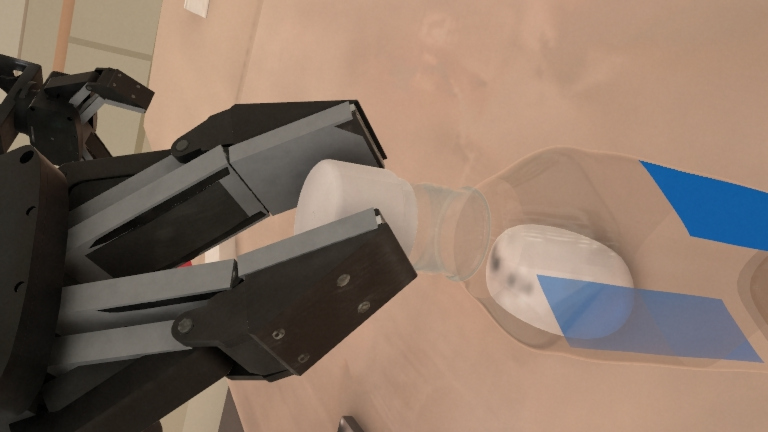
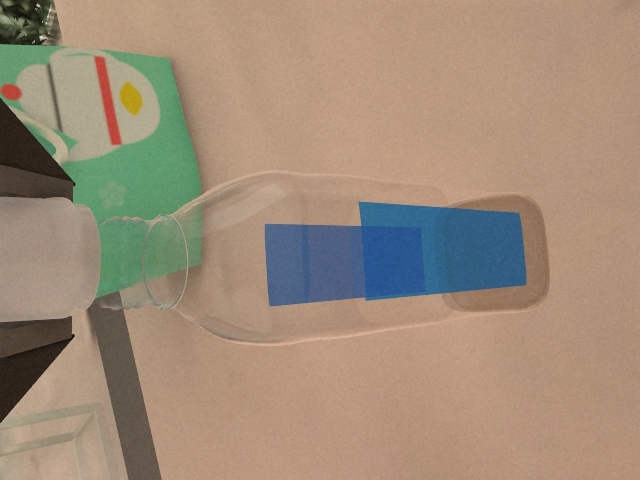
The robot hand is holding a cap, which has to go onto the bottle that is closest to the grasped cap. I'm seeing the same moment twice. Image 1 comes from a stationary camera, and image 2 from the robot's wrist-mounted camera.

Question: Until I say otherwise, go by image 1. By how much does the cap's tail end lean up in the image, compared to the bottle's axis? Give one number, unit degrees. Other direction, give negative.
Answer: 0

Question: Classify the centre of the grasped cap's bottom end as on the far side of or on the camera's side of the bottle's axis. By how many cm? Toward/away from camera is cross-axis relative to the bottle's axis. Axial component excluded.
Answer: camera's side, 0.10 cm

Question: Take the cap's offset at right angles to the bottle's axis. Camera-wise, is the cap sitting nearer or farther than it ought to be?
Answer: nearer
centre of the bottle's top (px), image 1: x=414, y=226
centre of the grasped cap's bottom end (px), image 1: x=392, y=228
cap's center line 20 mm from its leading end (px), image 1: x=328, y=218
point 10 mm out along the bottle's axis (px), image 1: x=384, y=221
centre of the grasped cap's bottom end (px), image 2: x=83, y=257
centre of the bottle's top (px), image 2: x=110, y=263
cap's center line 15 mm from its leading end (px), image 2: x=22, y=258
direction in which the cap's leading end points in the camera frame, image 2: [0.76, 0.00, 0.65]
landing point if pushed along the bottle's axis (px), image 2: x=110, y=256
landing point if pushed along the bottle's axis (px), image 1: x=415, y=231

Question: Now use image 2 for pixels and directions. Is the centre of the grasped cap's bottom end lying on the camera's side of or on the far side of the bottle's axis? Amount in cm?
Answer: camera's side, 0.04 cm
